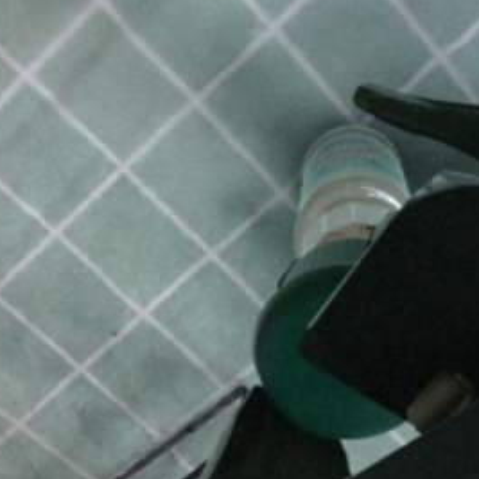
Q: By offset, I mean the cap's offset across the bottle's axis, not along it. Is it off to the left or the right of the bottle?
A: left
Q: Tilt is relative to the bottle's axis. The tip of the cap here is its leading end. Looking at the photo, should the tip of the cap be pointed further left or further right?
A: It should be pointed further left.
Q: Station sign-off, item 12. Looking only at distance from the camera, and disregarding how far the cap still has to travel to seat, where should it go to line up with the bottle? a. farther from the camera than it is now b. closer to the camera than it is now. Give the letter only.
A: a
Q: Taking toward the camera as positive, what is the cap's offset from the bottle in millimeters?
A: 2 mm
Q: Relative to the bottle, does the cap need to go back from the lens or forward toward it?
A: Back from the lens, 2 mm.
